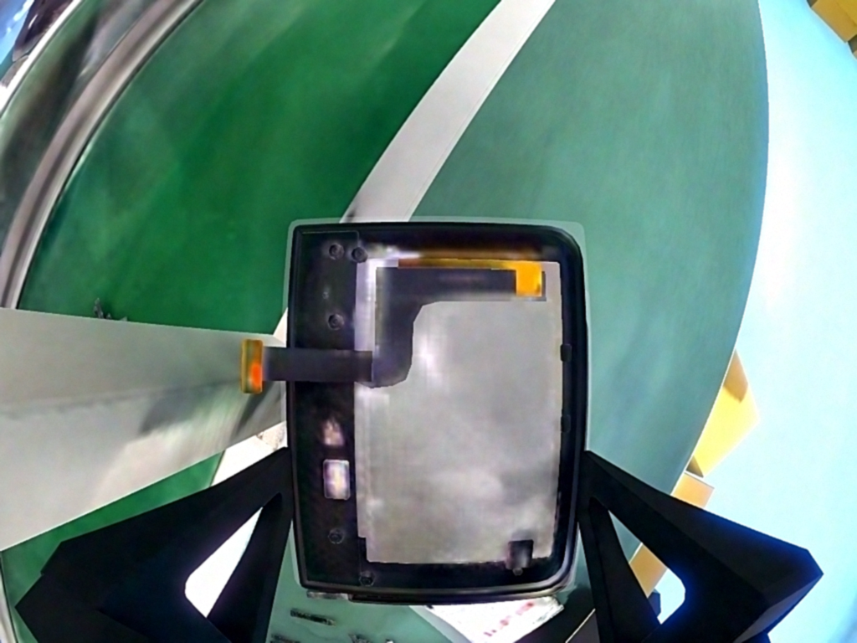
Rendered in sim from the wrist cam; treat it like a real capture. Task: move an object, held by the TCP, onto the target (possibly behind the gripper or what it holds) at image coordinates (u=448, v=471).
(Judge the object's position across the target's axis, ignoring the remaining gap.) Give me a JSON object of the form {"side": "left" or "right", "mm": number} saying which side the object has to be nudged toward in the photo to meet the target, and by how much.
{"side": "right", "mm": 4}

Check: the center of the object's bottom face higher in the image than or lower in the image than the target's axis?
Higher

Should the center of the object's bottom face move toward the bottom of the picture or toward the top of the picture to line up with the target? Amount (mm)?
Down, 21 mm

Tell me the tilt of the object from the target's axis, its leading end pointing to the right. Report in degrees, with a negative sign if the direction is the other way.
-1

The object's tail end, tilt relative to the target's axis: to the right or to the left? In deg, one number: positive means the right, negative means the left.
1

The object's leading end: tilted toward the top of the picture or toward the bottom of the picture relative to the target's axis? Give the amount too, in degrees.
Down, 1°

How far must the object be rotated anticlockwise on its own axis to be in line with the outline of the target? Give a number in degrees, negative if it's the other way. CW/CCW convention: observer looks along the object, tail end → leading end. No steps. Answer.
1

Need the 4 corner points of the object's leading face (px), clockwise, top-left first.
x=289, y=220, x=583, y=222, x=572, y=584, x=295, y=584

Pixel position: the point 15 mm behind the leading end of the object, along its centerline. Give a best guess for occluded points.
x=437, y=430

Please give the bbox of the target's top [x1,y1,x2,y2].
[306, 298, 589, 606]

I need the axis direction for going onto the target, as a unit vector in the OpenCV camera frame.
[0.01, 0.08, 1.00]

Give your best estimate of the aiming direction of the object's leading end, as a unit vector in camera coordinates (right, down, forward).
[0.00, 0.09, 1.00]

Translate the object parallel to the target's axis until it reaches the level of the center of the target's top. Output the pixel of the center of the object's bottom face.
x=436, y=414

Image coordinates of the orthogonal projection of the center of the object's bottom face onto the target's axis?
x=450, y=483
